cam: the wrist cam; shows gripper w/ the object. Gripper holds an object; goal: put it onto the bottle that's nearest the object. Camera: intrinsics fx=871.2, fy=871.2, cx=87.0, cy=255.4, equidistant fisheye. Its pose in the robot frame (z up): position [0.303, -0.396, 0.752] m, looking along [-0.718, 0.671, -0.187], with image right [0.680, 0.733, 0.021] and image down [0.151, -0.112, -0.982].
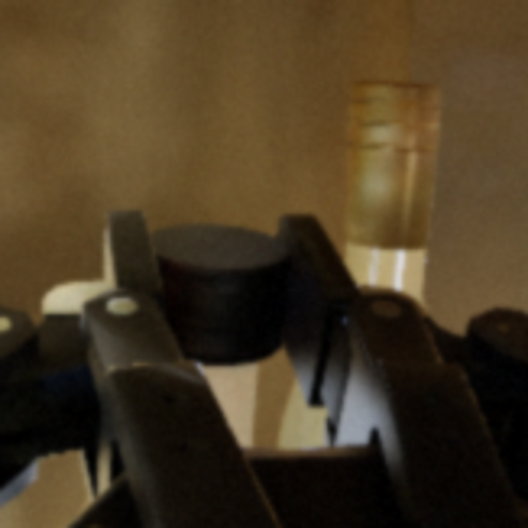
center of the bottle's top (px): x=196, y=362
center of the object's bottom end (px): x=208, y=334
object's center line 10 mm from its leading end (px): x=212, y=287
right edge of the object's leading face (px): x=283, y=339
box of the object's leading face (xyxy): [134, 306, 283, 367]
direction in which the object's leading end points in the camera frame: [-0.02, 0.95, 0.32]
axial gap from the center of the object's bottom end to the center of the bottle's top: 7 mm
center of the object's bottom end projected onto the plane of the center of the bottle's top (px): x=207, y=366
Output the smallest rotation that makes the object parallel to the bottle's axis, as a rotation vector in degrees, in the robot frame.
[-5, -6, 0]
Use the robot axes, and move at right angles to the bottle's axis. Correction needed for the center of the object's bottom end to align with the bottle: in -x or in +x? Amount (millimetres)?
-x, 3 mm
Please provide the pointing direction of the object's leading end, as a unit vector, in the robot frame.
[-0.10, 0.09, -0.99]
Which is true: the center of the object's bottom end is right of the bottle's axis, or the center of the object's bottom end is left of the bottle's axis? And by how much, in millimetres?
right, 2 mm
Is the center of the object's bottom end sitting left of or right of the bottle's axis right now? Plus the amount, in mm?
right, 2 mm
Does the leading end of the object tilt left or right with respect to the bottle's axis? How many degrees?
left, 1 deg
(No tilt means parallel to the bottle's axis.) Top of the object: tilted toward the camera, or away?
Toward
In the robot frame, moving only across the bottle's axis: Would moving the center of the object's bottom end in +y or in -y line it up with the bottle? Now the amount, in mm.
+y, 1 mm
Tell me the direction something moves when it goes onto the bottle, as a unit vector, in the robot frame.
[0.00, 0.00, -1.00]
